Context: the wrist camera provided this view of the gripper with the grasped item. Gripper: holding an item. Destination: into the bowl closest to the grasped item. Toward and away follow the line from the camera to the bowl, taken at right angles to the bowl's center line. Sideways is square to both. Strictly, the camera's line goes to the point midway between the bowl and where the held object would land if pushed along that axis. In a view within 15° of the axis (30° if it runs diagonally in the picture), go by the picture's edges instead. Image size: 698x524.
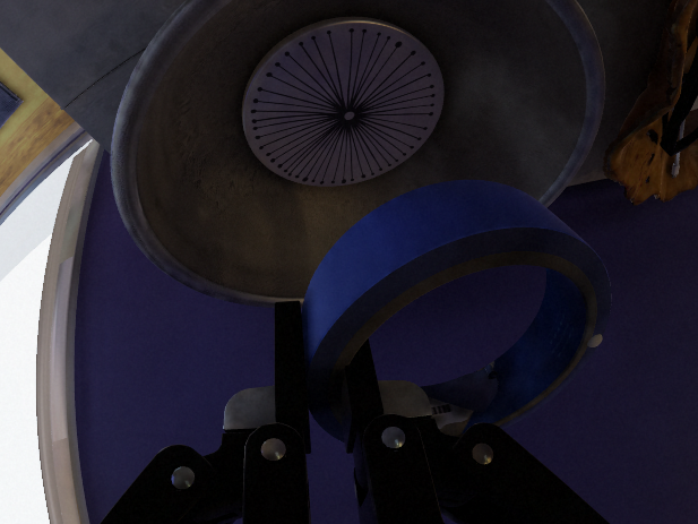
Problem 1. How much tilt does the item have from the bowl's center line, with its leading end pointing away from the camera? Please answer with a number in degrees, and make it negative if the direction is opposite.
27
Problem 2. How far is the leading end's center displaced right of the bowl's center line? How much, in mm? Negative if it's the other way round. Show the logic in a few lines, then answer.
Leading end at (447, 318), bowl at (392, 196)
Gap along the axis ≈ 52.2 mm
Pushed straight in, it lands at (397, 194)
Its miss has a component of 4.8 px right
Scale that way ≈ 2.56 px/mm
Offset = 4.8 / 2.56 = 1.9 mm
Answer: 1.9
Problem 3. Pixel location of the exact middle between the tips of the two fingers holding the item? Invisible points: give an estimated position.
(317, 324)
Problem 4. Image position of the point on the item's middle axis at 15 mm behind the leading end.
(463, 352)
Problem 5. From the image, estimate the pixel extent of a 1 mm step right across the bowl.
2.6
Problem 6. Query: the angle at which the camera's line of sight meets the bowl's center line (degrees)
54
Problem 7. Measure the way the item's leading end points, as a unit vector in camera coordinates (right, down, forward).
[-0.09, -0.70, 0.71]
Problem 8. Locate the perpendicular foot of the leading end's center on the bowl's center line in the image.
(441, 320)
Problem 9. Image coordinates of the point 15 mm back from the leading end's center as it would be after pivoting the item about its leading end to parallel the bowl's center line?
(462, 362)
